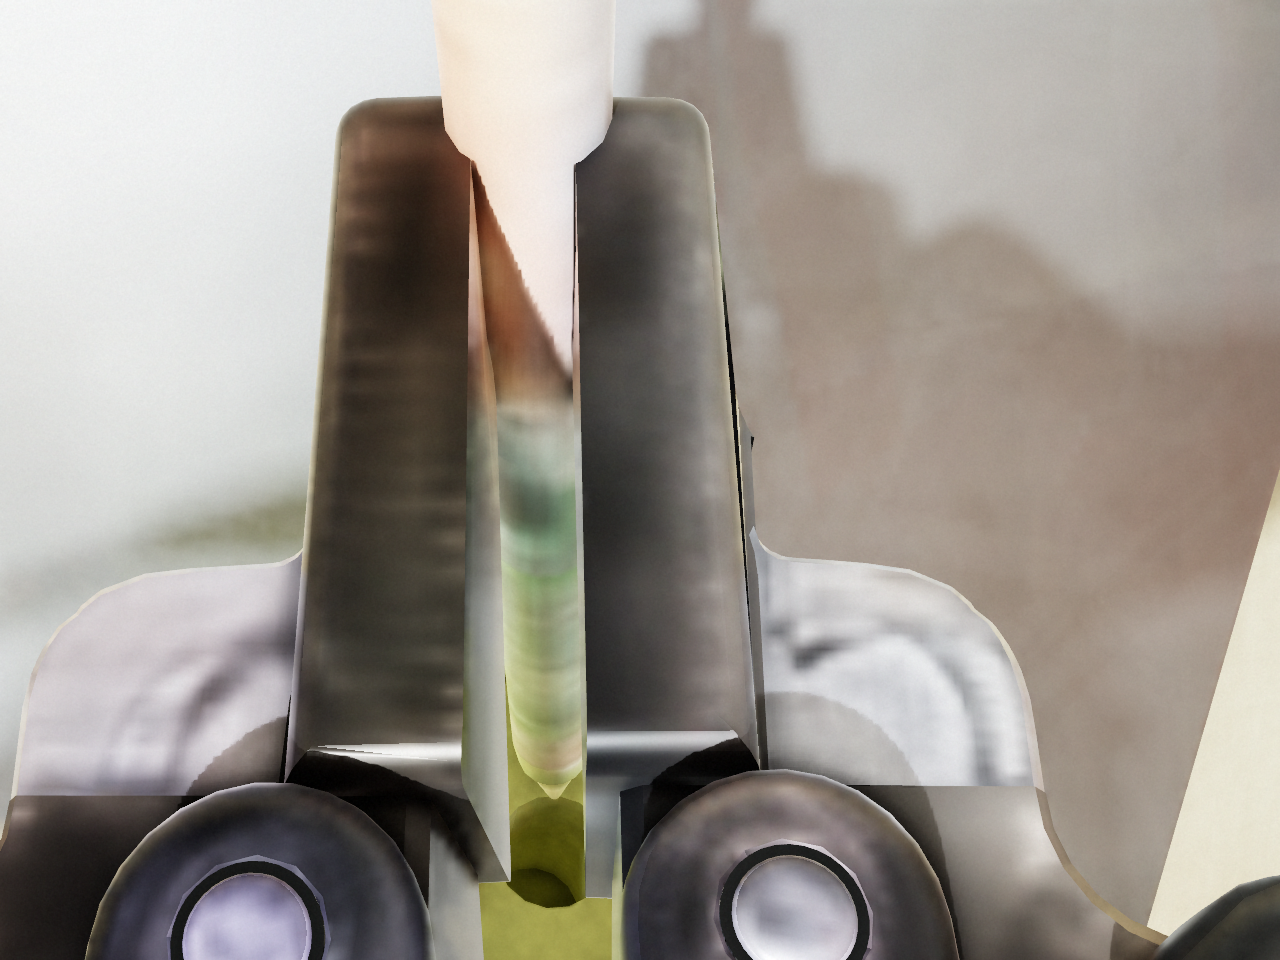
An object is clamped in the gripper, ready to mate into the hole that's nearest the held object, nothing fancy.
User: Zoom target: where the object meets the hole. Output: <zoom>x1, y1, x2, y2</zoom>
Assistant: <zoom>390, 640, 710, 960</zoom>
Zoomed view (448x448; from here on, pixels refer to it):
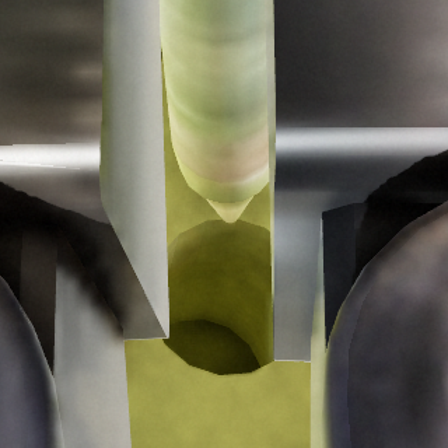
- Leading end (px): [230, 215]
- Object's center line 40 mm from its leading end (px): [223, 24]
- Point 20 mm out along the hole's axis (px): [255, 218]
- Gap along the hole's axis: 8.6 mm
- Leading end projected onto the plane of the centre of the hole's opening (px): [219, 248]

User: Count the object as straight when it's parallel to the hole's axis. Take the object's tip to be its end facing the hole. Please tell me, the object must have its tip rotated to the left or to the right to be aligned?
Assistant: To the left.

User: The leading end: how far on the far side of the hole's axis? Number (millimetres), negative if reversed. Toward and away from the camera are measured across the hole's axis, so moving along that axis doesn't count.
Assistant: 3.7

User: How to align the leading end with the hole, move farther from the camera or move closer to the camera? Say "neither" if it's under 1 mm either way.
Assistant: Closer

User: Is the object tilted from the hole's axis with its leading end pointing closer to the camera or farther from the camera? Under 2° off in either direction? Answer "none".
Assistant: Farther

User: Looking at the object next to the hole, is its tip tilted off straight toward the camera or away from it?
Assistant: Its tip is tilted off away from the camera.
